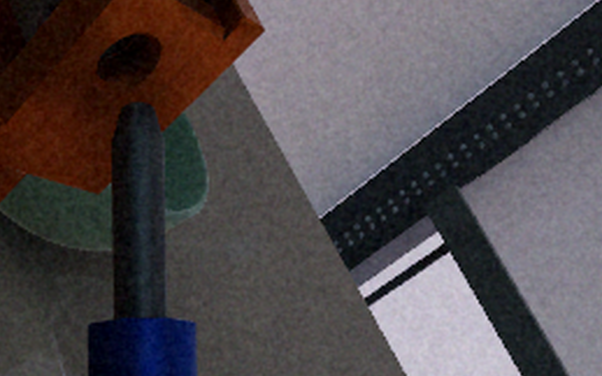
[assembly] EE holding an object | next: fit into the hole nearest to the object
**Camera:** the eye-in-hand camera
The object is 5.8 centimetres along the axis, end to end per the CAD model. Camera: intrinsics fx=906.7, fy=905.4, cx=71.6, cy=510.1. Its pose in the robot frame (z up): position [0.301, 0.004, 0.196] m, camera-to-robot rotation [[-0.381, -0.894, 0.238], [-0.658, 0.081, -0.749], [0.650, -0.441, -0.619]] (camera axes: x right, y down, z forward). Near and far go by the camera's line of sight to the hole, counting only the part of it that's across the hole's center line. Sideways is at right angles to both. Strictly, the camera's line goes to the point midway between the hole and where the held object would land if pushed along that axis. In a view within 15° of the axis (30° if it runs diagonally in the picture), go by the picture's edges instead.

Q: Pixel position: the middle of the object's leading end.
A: (137, 107)

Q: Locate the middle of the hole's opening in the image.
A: (126, 63)

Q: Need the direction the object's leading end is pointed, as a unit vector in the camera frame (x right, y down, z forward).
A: [-0.02, -1.00, -0.04]

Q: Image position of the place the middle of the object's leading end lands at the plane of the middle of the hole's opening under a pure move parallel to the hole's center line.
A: (127, 86)

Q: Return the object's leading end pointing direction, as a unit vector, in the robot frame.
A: [0.89, -0.04, 0.46]

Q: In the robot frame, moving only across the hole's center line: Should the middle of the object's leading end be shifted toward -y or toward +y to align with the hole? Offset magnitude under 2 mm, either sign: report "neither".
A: +y

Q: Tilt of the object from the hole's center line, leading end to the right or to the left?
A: Right

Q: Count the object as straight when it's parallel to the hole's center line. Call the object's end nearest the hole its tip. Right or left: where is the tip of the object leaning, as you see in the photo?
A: right

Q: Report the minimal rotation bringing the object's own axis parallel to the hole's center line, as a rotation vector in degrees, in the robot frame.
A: [0, 26, 2]

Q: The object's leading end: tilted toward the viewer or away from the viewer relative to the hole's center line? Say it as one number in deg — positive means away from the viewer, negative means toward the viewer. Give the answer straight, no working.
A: -9

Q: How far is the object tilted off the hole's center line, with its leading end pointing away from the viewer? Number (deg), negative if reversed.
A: -9

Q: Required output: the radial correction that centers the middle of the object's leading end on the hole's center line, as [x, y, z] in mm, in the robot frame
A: [0.0, 2.8, 2.5]

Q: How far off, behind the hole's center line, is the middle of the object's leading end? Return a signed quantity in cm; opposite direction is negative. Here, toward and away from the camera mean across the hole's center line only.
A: 0.4

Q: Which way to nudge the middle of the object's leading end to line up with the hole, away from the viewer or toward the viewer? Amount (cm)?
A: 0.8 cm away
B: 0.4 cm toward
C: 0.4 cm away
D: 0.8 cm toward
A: B

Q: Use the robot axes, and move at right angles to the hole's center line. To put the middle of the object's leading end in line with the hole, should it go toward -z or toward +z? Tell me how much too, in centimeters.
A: +z, 0.2 cm
